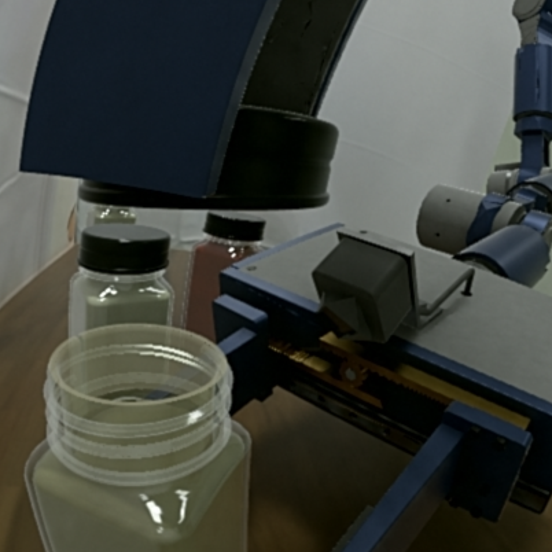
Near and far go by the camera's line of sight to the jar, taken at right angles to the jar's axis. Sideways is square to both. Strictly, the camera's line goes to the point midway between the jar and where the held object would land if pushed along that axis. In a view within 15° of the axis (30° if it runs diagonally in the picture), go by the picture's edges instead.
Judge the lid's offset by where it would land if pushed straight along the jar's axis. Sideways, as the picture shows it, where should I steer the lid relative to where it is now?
Further left
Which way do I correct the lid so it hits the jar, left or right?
left
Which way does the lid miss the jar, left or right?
right
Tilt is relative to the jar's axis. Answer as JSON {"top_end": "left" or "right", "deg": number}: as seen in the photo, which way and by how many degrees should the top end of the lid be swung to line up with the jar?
{"top_end": "right", "deg": 6}
